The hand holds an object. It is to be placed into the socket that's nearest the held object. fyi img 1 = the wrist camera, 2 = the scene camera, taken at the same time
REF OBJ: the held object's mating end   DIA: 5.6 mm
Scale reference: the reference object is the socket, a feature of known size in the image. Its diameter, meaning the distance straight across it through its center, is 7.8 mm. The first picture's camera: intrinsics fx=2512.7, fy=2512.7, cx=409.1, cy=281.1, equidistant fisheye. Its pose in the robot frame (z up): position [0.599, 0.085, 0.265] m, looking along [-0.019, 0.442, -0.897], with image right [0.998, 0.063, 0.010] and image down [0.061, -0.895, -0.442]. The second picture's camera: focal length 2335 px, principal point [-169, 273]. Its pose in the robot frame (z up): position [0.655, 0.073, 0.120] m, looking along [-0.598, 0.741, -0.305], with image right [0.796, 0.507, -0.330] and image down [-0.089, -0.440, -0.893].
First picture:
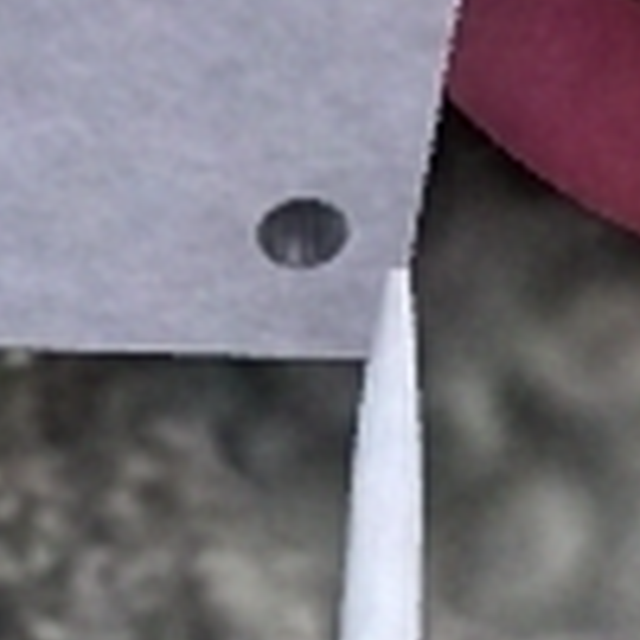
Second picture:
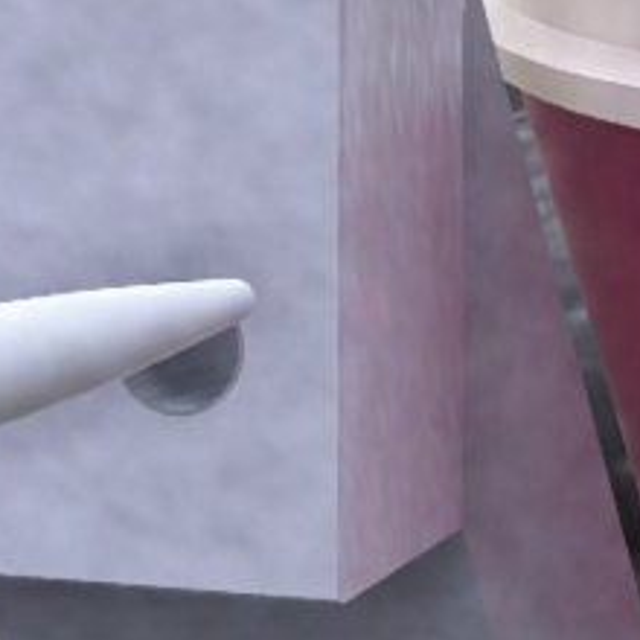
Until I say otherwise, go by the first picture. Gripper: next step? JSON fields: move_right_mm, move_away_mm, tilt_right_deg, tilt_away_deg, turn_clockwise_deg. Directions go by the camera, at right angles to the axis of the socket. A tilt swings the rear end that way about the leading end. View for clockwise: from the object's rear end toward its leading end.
{"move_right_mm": -7.5, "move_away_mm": 1.8, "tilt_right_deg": 8, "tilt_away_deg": -2, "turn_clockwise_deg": 0}
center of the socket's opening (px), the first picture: [302, 233]
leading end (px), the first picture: [395, 278]
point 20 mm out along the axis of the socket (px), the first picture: [322, 385]
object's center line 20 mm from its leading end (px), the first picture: [387, 449]
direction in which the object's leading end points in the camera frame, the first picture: [0.03, -0.69, 0.72]
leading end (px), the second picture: [235, 299]
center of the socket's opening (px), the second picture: [177, 347]
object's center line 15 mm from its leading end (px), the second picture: [111, 333]
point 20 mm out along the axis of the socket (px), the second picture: [58, 372]
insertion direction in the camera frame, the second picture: [0.45, -0.04, 0.89]
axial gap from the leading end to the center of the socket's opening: 10.0 mm
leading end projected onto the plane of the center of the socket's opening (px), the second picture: [285, 291]
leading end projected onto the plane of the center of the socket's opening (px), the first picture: [383, 205]
